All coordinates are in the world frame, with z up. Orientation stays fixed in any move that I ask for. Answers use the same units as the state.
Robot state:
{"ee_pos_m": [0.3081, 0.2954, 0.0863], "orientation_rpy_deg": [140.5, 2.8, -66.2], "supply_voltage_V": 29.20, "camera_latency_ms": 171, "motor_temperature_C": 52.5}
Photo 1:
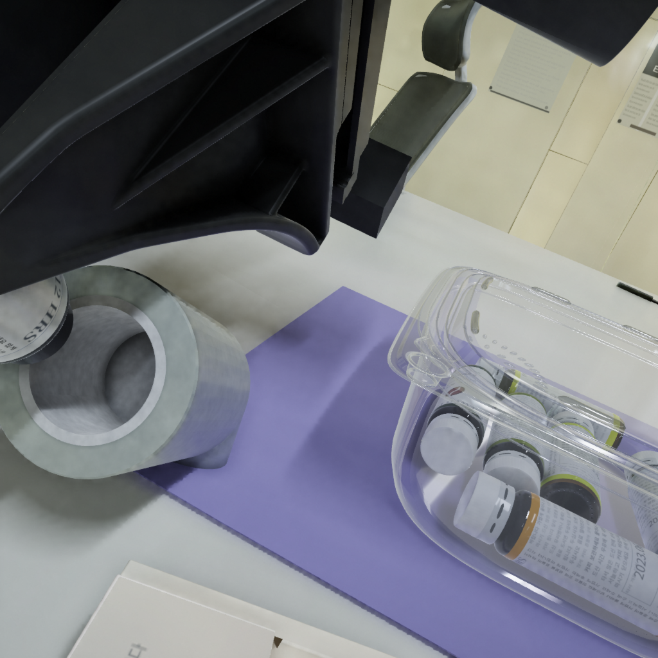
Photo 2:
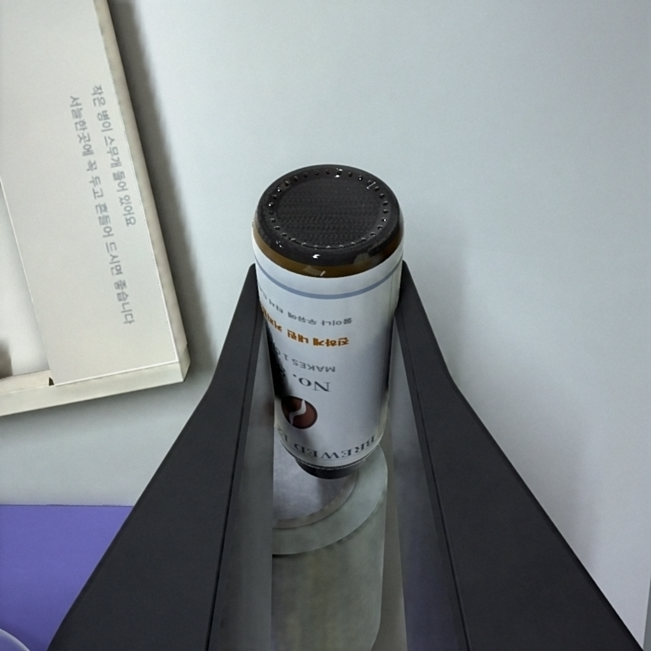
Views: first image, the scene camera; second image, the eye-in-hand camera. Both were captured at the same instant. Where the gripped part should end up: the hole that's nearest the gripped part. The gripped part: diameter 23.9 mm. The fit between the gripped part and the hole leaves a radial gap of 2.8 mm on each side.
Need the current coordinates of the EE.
[0.3081, 0.2954, 0.0863]
